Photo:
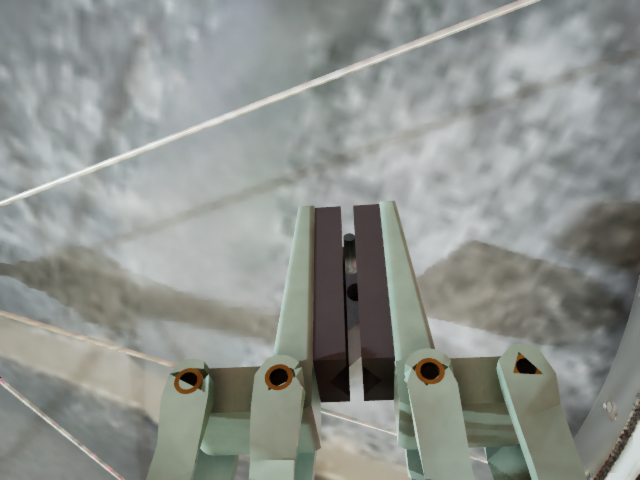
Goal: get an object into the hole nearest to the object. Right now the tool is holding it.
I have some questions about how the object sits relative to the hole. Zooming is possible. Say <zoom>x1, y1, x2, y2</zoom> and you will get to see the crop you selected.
<zoom>310, 220, 410, 320</zoom>
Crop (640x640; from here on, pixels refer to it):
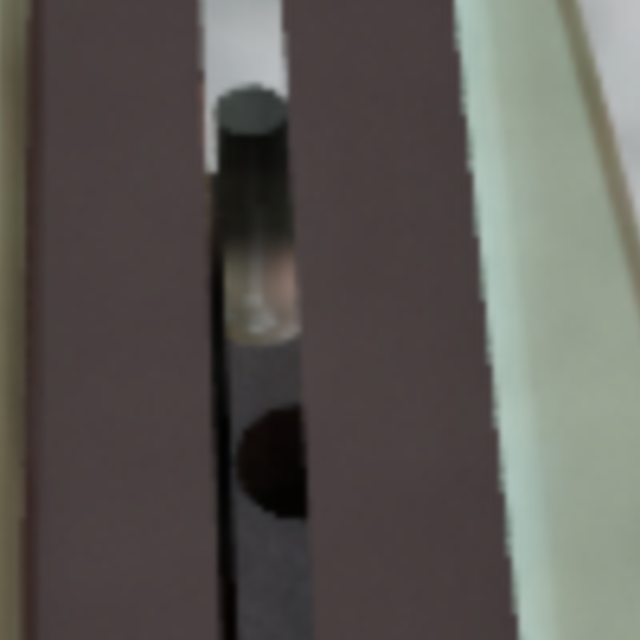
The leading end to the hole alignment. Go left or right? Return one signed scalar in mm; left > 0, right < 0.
-1.8
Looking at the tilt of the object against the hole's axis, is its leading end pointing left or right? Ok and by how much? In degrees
0.5 deg right
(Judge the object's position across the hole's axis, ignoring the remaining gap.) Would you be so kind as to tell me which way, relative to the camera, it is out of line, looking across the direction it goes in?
Away from the camera
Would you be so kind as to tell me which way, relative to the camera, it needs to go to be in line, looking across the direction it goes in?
Toward the camera
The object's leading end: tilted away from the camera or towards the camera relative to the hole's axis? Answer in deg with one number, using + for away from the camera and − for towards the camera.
-12.1
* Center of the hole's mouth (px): (301, 461)
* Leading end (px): (261, 312)
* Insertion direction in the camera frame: [0.07, 0.59, 0.81]
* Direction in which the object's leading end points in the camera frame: [0.08, 0.74, 0.67]
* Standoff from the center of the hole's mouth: 10.8 mm
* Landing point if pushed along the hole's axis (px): (266, 424)
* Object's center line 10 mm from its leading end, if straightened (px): (256, 198)
